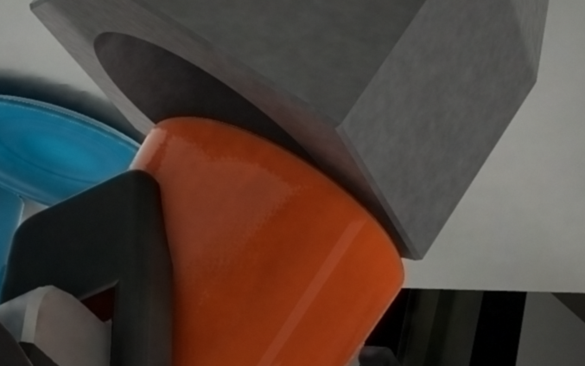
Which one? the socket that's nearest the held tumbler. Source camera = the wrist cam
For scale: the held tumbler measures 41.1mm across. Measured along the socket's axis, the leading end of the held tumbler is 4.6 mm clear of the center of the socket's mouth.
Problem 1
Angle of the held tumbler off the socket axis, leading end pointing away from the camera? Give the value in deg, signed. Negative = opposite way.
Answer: +10
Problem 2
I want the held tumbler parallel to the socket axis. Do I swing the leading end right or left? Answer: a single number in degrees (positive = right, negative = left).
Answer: +1
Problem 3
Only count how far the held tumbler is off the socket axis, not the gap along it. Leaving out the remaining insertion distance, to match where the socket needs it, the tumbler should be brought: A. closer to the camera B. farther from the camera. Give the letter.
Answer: A
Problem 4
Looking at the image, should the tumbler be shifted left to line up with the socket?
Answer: Yes
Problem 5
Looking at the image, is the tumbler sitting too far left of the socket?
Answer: No
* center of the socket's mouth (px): (212, 128)
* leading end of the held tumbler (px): (270, 212)
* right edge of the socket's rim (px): (335, 214)
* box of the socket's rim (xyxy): [93, 32, 339, 216]
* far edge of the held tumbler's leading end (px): (238, 249)
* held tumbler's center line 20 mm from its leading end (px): (196, 329)
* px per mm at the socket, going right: 7.1
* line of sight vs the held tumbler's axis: 68 deg
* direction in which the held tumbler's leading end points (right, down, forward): [0.54, -0.76, 0.37]
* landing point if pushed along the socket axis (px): (288, 186)
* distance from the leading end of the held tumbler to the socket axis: 1.4 cm
